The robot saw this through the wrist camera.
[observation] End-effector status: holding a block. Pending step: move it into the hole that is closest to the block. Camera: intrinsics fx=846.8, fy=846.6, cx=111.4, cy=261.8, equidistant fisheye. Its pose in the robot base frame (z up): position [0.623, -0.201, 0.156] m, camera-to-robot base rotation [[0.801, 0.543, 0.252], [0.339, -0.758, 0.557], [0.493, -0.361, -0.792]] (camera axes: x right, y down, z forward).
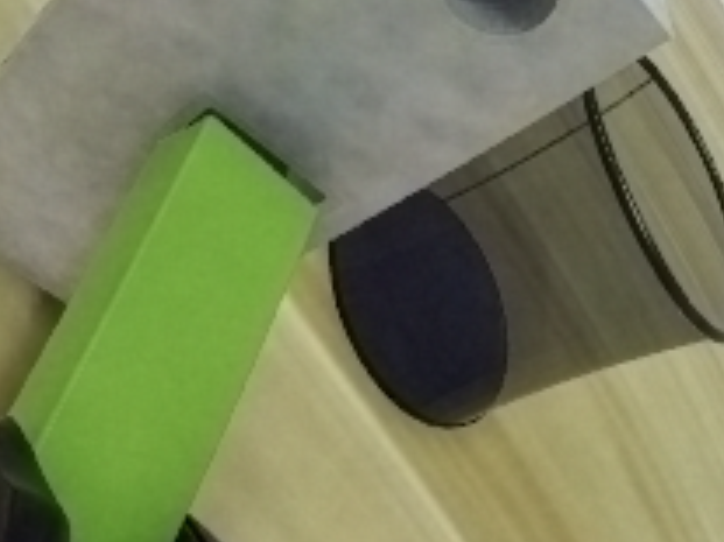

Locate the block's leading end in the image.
(239, 173)

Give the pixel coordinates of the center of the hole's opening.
(241, 174)

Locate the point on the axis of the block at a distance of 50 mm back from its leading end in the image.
(95, 466)

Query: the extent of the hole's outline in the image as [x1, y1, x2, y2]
[156, 106, 327, 234]

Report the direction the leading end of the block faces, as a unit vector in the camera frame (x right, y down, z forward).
[0.43, -0.81, 0.40]

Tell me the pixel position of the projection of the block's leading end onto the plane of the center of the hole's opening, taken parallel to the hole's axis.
(246, 154)

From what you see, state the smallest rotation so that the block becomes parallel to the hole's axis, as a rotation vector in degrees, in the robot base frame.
[-11, 0, 1]

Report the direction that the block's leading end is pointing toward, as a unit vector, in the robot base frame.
[0.01, 0.98, 0.19]

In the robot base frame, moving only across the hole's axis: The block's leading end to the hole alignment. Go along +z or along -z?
-z

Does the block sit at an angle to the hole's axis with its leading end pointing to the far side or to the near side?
Near side

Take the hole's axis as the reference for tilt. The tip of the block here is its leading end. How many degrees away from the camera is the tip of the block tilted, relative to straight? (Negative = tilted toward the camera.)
-10°

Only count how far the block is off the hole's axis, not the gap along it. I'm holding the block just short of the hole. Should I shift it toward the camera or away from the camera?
I should shift it away from the camera.

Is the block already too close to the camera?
Yes

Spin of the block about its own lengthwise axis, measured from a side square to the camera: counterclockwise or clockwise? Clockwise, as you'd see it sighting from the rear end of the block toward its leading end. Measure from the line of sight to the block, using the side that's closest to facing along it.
Clockwise

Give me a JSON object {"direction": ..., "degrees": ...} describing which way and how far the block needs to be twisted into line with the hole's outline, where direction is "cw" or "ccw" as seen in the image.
{"direction": "ccw", "degrees": 6}

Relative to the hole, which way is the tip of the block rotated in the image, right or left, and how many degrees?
Right, 5 degrees

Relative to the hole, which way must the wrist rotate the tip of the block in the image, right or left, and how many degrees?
Left, 5 degrees
